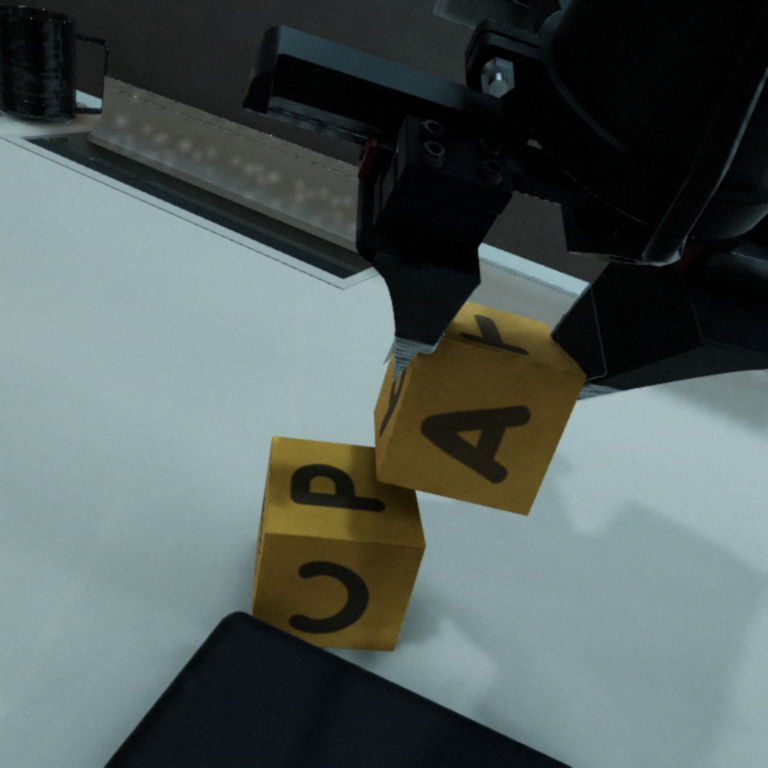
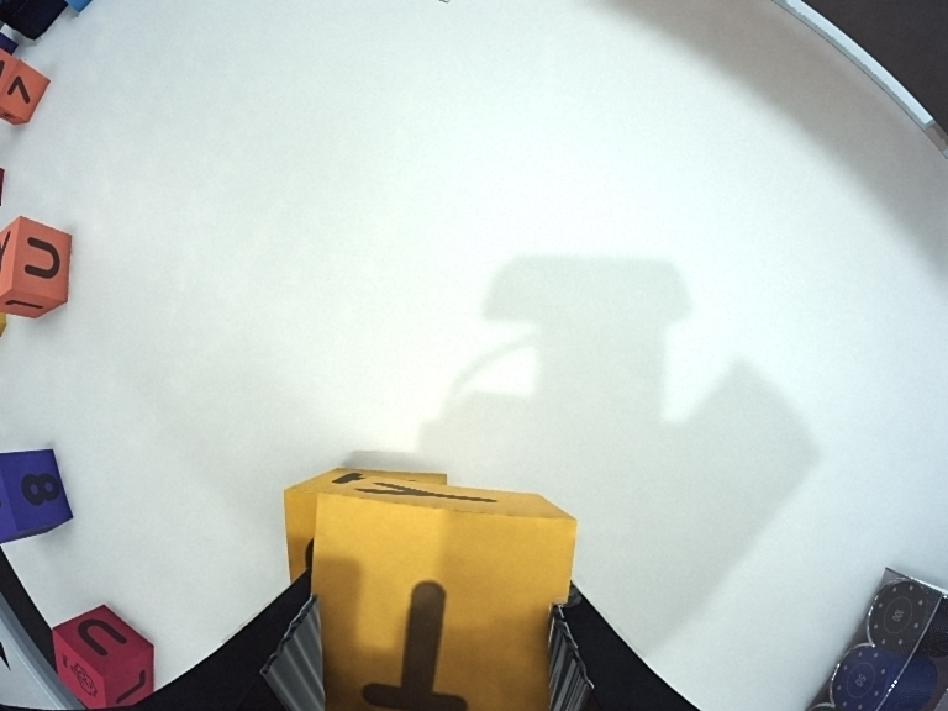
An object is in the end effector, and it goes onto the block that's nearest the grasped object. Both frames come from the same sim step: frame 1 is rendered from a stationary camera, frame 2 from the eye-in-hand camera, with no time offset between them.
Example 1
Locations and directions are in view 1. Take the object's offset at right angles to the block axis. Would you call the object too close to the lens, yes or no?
No
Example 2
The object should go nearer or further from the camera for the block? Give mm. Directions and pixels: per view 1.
Nearer, 15.2 mm.
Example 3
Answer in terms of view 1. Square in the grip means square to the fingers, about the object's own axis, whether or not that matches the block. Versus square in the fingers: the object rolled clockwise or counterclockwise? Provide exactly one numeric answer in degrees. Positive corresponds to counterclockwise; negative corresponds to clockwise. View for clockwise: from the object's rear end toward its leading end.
-6
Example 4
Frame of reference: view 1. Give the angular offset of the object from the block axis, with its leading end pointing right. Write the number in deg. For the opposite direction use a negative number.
-4
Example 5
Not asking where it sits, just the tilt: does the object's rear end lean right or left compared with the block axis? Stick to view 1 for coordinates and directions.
right
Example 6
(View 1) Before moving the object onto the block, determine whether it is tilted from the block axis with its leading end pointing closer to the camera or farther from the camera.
closer
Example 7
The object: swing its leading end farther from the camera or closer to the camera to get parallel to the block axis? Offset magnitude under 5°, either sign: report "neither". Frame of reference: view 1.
farther
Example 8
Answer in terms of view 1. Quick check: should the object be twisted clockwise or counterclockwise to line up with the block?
counterclockwise
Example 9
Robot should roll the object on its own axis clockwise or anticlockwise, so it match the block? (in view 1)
anticlockwise
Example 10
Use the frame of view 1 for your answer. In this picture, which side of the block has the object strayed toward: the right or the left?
It has strayed toward the right.
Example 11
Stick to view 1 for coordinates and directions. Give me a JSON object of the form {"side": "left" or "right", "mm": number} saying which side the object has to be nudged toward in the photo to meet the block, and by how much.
{"side": "left", "mm": 30.4}
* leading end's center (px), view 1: (444, 460)
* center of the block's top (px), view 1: (344, 486)
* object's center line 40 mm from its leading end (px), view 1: (482, 353)
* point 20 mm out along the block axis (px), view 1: (354, 437)
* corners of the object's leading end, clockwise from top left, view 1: (373, 412), (499, 443), (528, 516), (376, 481)
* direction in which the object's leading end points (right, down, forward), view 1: [-0.27, 0.89, 0.37]
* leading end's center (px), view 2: (446, 566)
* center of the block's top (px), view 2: (352, 566)
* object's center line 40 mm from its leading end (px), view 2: (437, 614)
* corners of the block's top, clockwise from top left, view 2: (282, 488), (424, 500), (427, 637), (293, 617)
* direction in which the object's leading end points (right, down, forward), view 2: [-0.01, 0.20, 0.98]
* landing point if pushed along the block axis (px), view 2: (451, 555)
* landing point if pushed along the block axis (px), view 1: (437, 482)
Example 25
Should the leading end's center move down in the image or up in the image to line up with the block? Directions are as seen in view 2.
down
